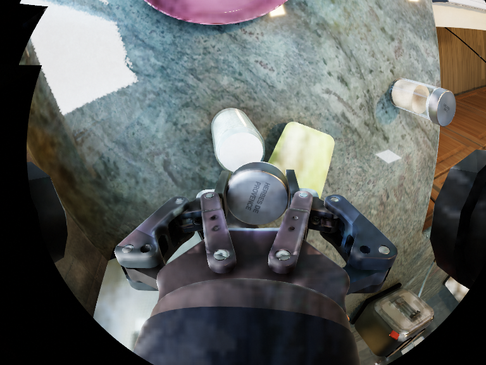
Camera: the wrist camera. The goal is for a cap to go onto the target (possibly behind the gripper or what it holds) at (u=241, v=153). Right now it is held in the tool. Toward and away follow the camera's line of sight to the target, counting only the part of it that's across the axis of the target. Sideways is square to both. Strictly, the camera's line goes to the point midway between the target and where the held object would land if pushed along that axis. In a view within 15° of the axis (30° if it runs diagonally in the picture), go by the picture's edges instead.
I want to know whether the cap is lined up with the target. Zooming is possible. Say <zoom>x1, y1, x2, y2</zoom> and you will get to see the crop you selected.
<zoom>170, 90, 310, 230</zoom>
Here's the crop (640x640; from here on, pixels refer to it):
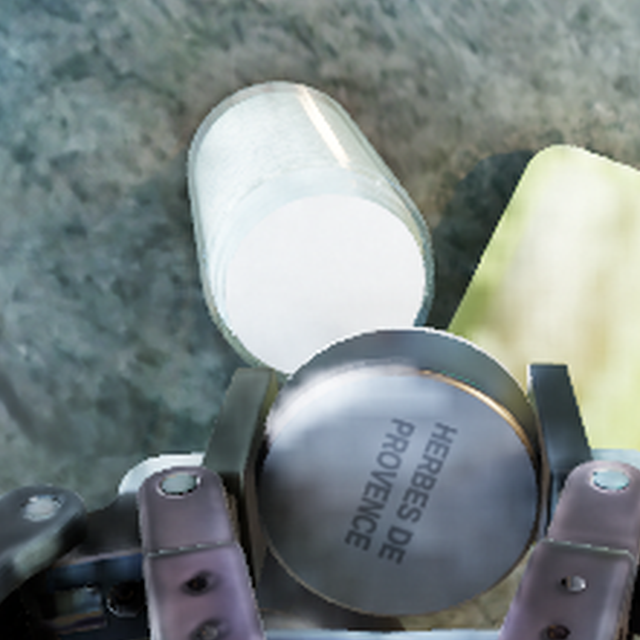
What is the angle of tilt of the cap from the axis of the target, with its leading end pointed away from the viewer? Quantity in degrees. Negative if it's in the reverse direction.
7
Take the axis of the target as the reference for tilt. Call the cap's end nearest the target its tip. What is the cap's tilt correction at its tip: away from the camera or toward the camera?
The tip needs 7° toward the camera.
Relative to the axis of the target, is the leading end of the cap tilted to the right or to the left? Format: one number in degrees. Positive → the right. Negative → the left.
14
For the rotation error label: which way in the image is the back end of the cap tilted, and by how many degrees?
Left, 14°
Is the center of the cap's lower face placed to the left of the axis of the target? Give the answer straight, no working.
no
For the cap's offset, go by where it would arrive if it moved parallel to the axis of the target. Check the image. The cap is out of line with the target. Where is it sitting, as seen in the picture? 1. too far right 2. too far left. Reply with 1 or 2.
1
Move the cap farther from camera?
No
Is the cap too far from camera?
Yes
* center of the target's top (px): x=327, y=291
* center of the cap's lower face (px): x=402, y=454
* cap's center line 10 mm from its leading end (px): x=399, y=486
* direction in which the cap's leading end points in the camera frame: [0.10, -0.46, 0.88]
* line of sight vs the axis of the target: 24 deg
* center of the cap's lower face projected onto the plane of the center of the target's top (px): x=362, y=362
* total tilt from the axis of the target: 15 deg
